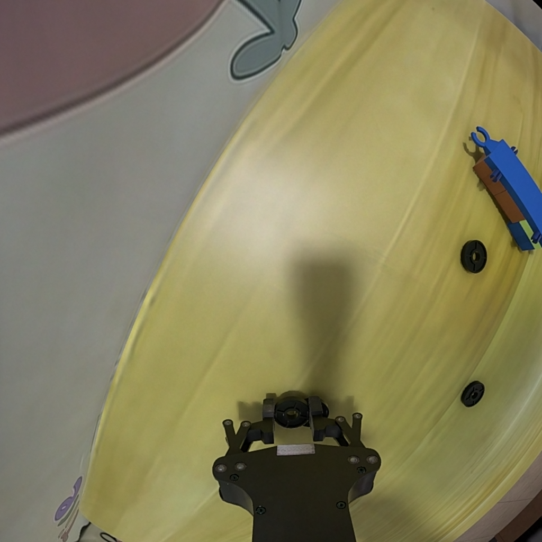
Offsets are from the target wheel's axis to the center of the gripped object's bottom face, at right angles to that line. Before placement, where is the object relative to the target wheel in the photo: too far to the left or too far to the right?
It's too far to the left.

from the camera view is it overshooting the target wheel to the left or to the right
to the left

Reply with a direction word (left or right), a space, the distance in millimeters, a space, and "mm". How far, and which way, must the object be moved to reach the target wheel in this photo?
right 15.2 mm

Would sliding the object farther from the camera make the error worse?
No
